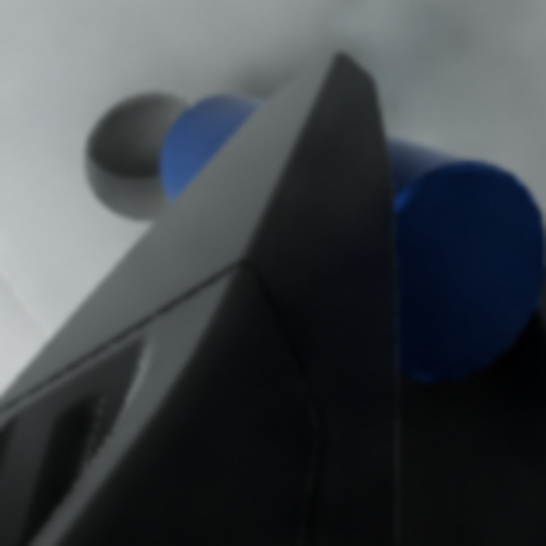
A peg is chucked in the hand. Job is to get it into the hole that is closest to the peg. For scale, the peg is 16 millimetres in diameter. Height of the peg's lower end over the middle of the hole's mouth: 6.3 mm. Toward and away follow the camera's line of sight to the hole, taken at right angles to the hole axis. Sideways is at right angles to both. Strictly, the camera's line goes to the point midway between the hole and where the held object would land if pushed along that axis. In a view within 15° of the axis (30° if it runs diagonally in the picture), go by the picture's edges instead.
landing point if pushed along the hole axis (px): (213, 142)
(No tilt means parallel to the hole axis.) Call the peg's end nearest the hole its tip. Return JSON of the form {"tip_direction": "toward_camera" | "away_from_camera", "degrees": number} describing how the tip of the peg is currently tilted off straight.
{"tip_direction": "away_from_camera", "degrees": 8}
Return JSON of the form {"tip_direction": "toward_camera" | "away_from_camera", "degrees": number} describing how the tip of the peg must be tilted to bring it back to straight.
{"tip_direction": "toward_camera", "degrees": 8}
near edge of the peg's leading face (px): (194, 102)
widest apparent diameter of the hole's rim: 138 px
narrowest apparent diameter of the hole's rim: 125 px
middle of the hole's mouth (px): (154, 159)
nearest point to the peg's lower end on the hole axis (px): (162, 179)
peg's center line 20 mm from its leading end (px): (294, 194)
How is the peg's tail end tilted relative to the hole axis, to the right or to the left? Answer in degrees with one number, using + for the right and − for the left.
12
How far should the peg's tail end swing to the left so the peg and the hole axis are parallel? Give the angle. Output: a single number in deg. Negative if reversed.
12
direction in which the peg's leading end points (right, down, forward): [-0.36, -0.21, 0.91]
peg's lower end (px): (224, 161)
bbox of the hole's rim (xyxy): [85, 93, 222, 221]
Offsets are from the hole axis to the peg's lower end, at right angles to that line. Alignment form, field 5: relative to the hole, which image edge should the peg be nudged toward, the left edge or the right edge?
Left edge
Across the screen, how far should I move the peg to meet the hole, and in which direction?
7 mm to the left
